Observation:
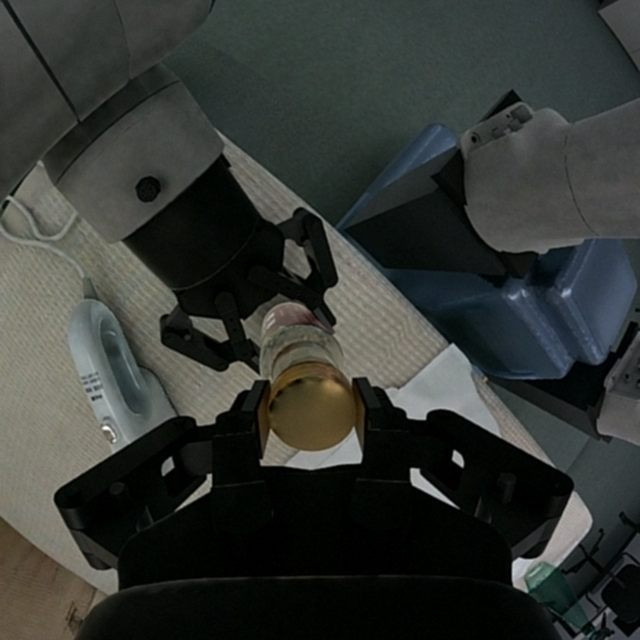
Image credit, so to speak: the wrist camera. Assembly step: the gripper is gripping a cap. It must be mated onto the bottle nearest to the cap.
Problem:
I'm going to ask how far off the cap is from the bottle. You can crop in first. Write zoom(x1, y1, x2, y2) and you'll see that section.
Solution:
zoom(240, 340, 370, 470)
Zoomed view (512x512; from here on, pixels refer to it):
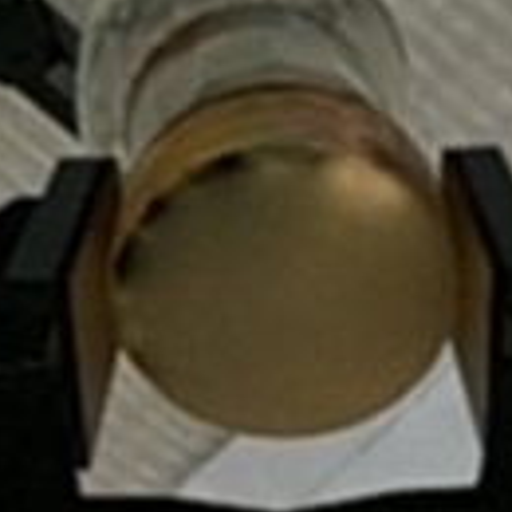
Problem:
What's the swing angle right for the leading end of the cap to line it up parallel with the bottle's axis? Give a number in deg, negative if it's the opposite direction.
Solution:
-9.6
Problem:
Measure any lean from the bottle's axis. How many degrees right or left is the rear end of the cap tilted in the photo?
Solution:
9.6° left.
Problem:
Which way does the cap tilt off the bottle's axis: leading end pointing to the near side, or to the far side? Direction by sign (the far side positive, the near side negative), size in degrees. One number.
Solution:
-2.7
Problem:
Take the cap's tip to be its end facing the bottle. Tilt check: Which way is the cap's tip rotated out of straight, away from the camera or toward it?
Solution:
The tip is rotated 2.7° toward the camera.
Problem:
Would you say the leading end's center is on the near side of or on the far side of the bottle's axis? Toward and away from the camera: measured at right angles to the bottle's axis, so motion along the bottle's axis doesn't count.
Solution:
far side
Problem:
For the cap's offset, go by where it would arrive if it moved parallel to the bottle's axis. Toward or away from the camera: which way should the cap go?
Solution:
Toward the camera
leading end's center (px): (282, 229)
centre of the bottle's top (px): (276, 189)
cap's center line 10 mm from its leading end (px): (282, 269)
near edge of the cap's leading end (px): (228, 88)
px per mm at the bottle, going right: 7.6
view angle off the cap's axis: 28.9 degrees
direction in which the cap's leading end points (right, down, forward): [-0.02, -0.26, 0.96]
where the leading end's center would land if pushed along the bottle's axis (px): (273, 205)
